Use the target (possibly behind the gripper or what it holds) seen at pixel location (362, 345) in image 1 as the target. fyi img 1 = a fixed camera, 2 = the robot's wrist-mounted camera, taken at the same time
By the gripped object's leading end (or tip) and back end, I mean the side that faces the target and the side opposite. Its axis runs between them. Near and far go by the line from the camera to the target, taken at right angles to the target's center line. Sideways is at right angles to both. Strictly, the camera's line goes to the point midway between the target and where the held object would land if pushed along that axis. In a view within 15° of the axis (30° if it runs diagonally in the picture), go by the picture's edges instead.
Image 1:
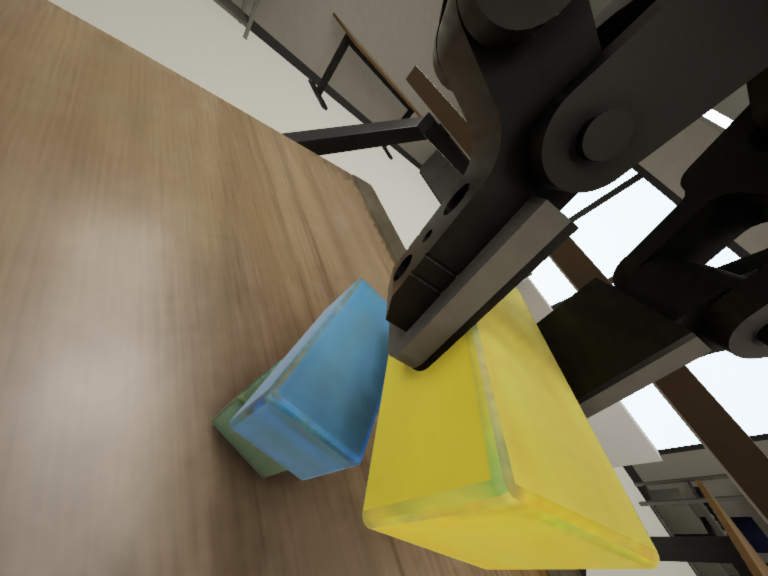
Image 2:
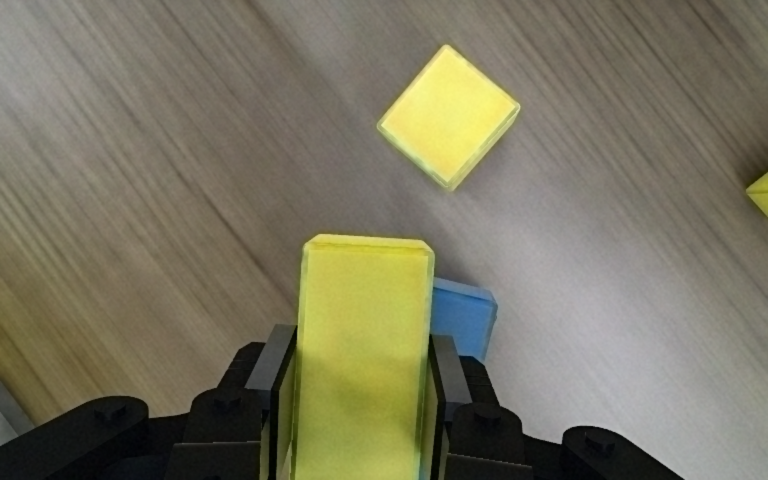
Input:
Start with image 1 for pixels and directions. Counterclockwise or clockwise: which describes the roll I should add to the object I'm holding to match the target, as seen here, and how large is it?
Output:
Clockwise, 8.6°.
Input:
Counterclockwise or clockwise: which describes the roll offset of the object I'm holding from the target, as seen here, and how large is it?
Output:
Counterclockwise, 8.6°.
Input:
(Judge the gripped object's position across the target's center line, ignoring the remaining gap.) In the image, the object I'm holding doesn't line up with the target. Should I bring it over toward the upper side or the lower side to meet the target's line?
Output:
upper
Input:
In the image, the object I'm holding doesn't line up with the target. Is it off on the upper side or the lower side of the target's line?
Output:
lower
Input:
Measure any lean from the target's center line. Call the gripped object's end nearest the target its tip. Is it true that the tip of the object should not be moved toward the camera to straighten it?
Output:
No
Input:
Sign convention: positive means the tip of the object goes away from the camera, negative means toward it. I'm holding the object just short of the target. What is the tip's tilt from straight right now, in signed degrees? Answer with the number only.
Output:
4.8
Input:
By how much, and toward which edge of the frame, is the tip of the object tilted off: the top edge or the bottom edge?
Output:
6.9° toward the bottom edge
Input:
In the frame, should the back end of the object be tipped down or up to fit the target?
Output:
down
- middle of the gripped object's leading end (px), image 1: (428, 390)
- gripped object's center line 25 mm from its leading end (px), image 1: (501, 345)
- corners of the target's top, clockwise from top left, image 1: (361, 275), (408, 321), (364, 468), (268, 393)
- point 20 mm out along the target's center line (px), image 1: (404, 316)
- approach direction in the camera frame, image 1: [-0.66, 0.54, 0.52]
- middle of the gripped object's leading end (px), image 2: (363, 351)
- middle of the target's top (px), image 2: (422, 392)
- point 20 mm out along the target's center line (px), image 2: (417, 414)
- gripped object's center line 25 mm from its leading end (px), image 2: (361, 378)
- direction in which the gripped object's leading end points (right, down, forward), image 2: [-0.01, -0.07, 1.00]
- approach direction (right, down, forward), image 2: [0.13, -0.04, 0.99]
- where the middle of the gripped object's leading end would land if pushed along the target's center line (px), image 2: (371, 340)
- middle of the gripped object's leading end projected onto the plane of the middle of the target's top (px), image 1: (391, 406)
